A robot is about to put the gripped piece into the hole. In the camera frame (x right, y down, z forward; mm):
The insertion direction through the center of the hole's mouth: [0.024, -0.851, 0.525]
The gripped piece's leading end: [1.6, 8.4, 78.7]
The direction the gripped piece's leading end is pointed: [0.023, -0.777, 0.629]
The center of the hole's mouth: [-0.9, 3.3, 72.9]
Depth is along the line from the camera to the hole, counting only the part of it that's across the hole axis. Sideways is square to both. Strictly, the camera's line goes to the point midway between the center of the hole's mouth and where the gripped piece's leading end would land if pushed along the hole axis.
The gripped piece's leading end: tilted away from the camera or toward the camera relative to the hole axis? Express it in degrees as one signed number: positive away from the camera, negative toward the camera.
7
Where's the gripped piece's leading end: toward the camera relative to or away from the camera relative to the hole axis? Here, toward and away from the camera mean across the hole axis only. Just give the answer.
away
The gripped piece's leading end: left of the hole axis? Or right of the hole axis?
right
